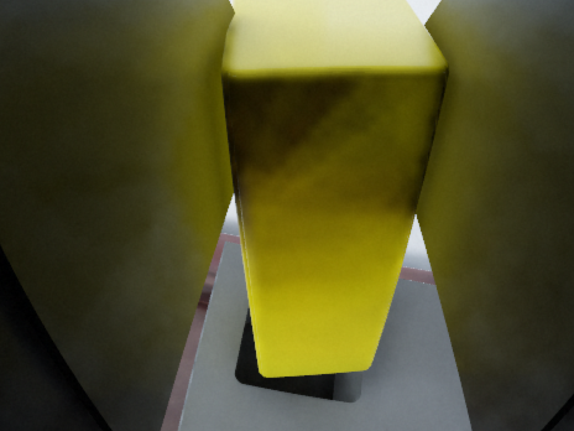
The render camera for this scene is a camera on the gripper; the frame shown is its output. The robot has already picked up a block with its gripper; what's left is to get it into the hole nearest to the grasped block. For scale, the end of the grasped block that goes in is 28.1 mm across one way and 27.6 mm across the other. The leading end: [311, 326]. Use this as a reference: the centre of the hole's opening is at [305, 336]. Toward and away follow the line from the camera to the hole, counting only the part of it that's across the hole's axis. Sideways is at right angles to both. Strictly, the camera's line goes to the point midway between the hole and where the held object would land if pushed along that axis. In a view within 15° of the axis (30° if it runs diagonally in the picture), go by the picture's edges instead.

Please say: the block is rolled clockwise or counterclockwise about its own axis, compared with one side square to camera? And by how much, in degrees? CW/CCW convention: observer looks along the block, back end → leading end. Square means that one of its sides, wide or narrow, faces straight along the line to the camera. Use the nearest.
8 deg counterclockwise
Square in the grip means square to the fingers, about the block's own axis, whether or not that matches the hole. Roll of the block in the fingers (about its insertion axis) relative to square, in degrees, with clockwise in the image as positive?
-7°
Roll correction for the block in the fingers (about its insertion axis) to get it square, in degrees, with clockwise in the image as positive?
7°
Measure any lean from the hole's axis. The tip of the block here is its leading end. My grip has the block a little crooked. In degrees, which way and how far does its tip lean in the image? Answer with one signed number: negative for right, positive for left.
-11°
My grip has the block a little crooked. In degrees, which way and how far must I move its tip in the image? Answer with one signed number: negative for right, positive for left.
11°
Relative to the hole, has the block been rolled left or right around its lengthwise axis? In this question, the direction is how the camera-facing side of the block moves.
Right
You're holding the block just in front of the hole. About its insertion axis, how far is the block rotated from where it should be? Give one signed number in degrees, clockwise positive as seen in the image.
-11°
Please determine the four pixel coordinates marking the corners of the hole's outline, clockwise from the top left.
[255, 271], [367, 294], [360, 404], [233, 381]
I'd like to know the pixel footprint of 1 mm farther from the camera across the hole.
3.4
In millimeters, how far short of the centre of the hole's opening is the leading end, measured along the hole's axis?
5.8 mm
